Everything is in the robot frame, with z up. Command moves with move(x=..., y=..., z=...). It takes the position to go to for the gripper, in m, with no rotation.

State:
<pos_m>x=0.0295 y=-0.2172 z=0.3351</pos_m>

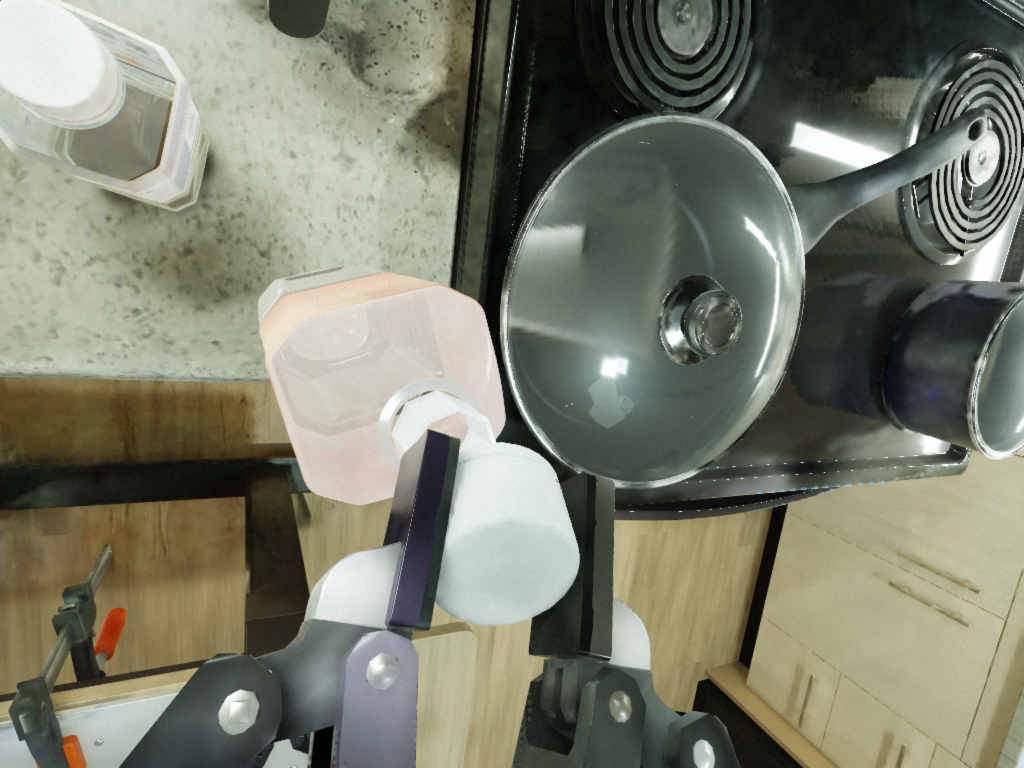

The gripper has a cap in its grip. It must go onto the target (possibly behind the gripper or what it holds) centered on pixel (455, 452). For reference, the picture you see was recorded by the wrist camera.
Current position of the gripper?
x=0.0295 y=-0.2172 z=0.3351
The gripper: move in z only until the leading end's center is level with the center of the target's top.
move(x=0.0295, y=-0.2172, z=0.3043)
